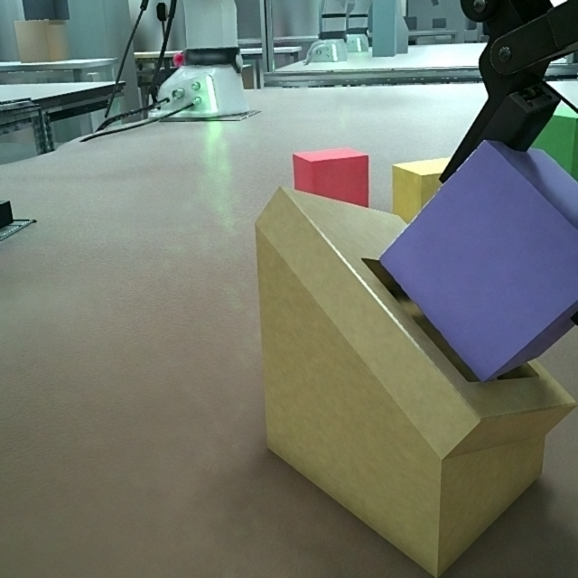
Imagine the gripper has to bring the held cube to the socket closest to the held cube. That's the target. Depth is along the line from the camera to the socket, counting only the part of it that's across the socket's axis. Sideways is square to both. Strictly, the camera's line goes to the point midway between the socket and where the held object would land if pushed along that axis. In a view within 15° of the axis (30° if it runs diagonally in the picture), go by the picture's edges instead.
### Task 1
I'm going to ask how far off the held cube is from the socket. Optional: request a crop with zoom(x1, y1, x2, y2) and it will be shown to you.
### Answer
zoom(248, 170, 578, 500)
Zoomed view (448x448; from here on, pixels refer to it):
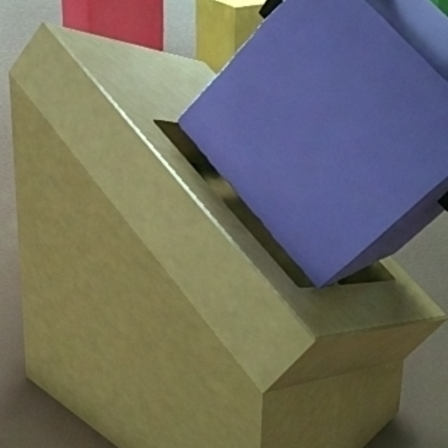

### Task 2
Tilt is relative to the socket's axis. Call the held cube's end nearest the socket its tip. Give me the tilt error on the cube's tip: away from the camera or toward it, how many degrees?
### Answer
Away from the camera, 5°

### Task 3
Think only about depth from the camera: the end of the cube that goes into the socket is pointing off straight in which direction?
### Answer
Away from the camera

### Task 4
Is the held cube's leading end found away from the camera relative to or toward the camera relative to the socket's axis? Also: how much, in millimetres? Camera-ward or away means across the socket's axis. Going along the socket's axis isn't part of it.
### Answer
0.3 mm toward

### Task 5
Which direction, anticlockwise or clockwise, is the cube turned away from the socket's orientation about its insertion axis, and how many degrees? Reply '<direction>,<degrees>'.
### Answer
anticlockwise,8

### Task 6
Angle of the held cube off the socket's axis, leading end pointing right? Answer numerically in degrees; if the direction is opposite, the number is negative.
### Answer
-4

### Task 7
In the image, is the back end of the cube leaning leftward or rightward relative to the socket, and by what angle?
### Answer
Rightward, 4°

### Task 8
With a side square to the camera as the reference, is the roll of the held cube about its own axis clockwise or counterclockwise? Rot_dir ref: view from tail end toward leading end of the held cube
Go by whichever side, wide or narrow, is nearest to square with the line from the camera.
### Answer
Clockwise

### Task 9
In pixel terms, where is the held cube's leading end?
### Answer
[288, 190]

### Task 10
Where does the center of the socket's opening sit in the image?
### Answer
[276, 201]

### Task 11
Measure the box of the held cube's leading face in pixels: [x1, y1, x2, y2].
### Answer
[172, 110, 394, 291]

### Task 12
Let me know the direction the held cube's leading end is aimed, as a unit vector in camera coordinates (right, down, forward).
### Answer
[-0.55, 0.66, 0.51]

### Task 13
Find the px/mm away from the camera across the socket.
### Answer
1.1

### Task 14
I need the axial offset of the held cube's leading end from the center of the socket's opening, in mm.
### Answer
4.8

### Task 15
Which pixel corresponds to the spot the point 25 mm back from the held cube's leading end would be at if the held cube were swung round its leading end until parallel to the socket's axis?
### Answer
[346, 125]

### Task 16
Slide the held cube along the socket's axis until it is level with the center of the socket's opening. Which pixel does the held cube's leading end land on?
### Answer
[277, 202]

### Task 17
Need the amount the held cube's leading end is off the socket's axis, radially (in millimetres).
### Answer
0.4
